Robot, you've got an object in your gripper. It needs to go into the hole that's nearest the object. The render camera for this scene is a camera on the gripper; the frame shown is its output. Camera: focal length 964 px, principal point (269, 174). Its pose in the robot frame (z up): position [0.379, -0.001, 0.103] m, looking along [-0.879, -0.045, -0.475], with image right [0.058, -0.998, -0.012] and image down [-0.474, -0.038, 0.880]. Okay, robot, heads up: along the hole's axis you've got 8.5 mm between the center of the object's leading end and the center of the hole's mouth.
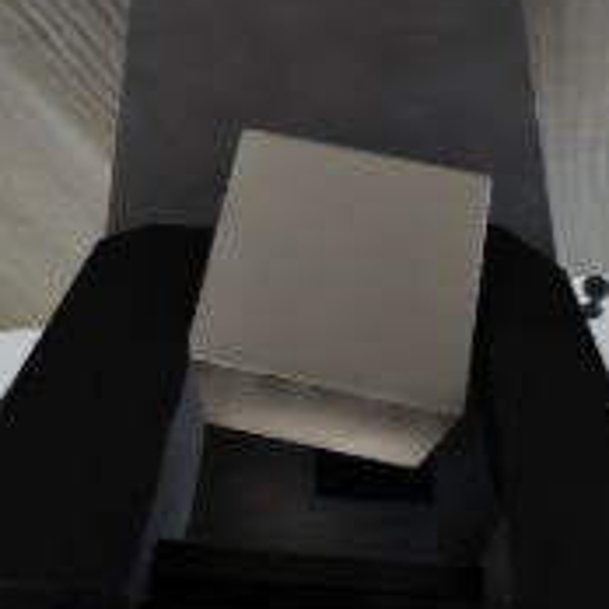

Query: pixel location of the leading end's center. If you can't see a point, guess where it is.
(325, 342)
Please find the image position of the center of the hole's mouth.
(424, 389)
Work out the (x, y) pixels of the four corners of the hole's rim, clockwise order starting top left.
(313, 280), (520, 296), (544, 508), (314, 497)
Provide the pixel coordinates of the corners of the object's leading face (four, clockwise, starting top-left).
(242, 227), (443, 268), (416, 469), (196, 421)
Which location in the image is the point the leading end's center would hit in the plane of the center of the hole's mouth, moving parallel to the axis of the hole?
(312, 361)
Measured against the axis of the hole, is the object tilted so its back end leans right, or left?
Left
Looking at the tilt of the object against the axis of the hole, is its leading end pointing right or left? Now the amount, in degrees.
Right, 7.5°
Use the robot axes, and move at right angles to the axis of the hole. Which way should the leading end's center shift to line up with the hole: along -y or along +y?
-y
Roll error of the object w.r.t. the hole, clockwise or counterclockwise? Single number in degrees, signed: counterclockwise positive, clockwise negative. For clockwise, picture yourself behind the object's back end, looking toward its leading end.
-10.6
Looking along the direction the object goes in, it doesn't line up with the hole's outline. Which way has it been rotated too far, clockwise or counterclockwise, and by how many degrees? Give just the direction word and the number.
clockwise 10.6
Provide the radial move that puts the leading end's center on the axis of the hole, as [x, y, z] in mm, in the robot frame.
[-1.7, -16.4, 3.3]
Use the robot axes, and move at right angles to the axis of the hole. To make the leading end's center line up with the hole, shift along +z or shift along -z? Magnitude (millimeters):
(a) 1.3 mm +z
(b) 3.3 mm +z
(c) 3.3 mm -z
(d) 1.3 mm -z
b
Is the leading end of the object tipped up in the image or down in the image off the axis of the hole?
Up
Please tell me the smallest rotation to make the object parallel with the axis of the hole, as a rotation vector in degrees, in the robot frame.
[0, 2, -7]
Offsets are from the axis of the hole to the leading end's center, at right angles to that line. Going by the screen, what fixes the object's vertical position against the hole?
Bring it lower
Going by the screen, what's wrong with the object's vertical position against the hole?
It's high
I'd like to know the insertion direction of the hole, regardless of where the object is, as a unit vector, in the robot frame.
[-0.99, 0.10, 0.00]
